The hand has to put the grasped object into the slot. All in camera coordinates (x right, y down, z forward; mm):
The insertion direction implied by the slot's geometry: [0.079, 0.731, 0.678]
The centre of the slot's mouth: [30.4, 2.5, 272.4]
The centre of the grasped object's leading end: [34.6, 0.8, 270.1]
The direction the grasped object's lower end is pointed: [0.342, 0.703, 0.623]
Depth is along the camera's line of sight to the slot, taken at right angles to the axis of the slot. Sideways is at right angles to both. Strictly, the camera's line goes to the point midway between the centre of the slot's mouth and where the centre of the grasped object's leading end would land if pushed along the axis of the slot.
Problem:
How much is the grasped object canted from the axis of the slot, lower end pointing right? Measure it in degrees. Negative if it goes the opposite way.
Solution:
16

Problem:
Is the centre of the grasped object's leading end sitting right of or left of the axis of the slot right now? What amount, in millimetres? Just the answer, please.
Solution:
4.5 mm right

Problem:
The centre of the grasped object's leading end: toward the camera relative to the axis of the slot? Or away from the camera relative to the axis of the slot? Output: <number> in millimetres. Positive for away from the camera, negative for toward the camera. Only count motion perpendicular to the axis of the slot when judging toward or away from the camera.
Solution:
-0.1
